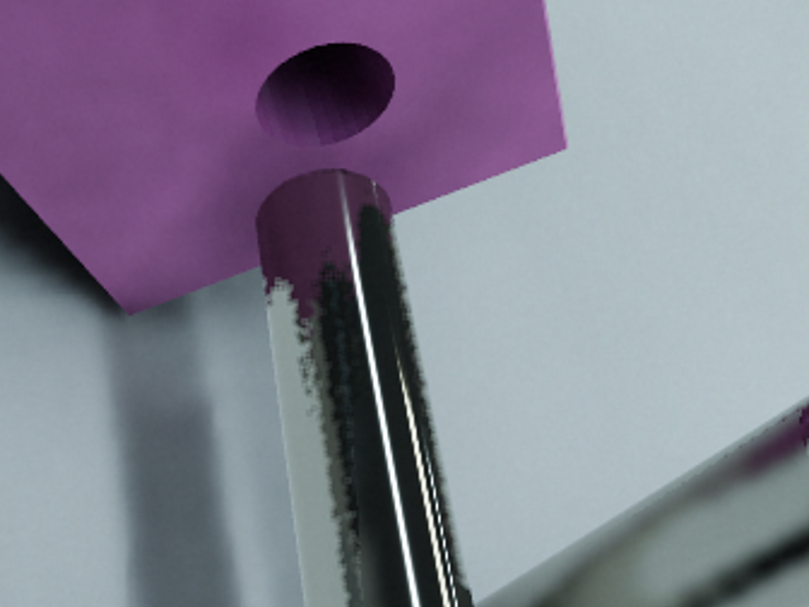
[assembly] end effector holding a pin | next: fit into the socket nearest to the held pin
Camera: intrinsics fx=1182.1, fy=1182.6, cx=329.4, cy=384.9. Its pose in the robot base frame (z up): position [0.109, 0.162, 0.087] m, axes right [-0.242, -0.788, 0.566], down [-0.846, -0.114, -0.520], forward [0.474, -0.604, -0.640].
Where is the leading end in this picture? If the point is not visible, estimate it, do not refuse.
[322, 207]

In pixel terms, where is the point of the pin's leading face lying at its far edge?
[335, 246]

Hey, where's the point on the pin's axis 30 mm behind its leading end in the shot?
[375, 526]

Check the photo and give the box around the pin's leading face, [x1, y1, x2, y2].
[254, 161, 389, 249]

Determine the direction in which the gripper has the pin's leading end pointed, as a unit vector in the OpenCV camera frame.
[-0.13, -0.85, 0.51]

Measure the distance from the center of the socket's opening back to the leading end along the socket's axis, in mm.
8.1 mm

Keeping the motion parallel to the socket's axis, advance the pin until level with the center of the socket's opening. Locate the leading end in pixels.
[300, 137]

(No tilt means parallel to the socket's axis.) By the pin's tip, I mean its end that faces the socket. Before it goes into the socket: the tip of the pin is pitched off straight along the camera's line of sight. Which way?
Away from the lens

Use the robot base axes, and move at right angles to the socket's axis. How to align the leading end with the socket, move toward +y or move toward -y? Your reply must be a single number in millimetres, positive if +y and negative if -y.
0.7

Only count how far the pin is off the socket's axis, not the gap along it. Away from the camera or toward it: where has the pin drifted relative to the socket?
Away from it

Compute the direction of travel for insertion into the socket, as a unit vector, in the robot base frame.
[1.00, 0.00, 0.00]

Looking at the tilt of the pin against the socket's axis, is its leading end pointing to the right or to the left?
right

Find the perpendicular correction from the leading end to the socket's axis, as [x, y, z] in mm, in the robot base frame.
[0.0, 0.7, 5.0]

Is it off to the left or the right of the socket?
left

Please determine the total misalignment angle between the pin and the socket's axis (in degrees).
6°
